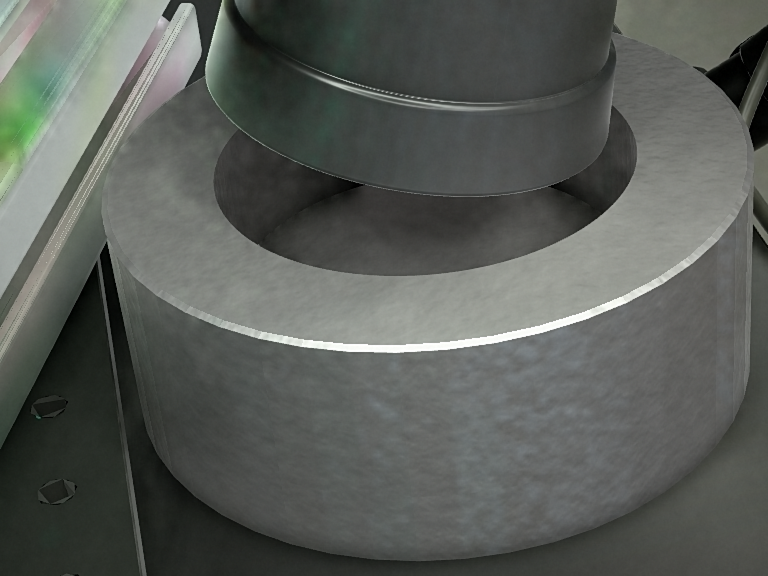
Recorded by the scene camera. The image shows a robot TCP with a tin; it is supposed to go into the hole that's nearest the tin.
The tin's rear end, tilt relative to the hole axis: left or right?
right
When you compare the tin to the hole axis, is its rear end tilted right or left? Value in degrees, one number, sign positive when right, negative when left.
14
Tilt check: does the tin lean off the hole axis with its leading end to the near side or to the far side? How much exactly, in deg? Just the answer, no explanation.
near side, 2°
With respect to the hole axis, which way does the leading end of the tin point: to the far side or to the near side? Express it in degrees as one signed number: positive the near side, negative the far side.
2
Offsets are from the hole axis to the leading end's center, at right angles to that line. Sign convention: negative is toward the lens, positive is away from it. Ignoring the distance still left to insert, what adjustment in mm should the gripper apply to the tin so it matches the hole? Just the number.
-6.8
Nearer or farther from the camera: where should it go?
nearer
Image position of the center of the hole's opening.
[423, 156]
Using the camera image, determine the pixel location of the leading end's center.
[407, 96]
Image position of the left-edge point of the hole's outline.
[213, 176]
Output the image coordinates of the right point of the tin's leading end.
[606, 121]
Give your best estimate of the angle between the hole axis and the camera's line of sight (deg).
60°
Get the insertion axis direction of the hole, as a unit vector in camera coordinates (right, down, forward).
[0.09, 0.82, 0.56]
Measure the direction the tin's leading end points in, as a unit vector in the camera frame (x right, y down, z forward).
[-0.15, 0.84, 0.52]
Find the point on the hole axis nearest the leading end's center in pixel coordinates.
[419, 113]
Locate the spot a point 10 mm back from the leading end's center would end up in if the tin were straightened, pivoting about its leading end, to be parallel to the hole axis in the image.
[402, 48]
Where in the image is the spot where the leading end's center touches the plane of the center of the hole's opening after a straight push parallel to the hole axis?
[411, 139]
